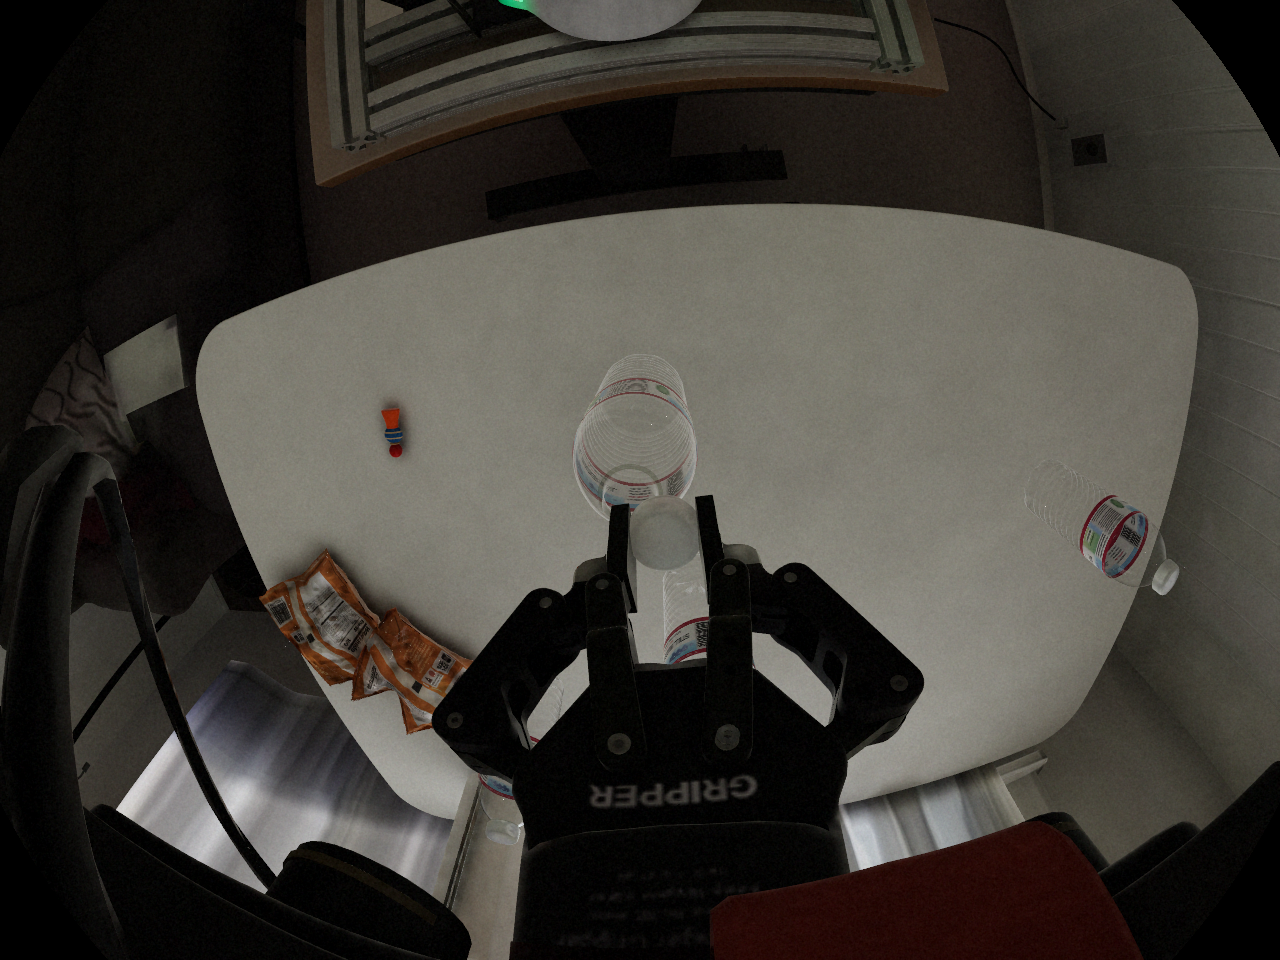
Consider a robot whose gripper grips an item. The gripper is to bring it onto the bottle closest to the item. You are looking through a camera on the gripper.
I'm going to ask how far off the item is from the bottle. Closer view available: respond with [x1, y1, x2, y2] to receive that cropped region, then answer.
[550, 410, 790, 650]
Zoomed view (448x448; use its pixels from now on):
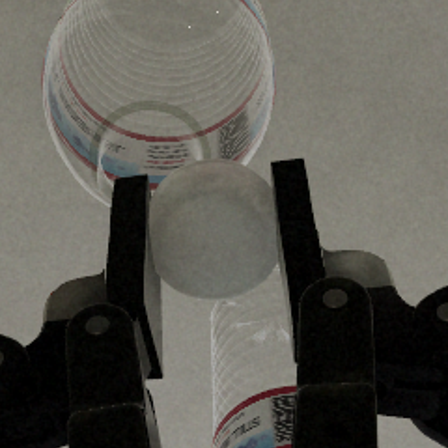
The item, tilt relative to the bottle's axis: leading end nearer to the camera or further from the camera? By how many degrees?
further, 6°
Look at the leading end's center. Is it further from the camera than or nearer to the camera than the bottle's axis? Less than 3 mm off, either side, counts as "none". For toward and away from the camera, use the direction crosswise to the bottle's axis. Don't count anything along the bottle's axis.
further
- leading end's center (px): (213, 221)
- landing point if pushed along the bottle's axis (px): (212, 203)
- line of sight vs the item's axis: 23°
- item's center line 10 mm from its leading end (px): (214, 240)
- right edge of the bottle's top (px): (200, 178)
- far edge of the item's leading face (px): (212, 281)
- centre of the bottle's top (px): (148, 178)
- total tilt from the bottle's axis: 6°
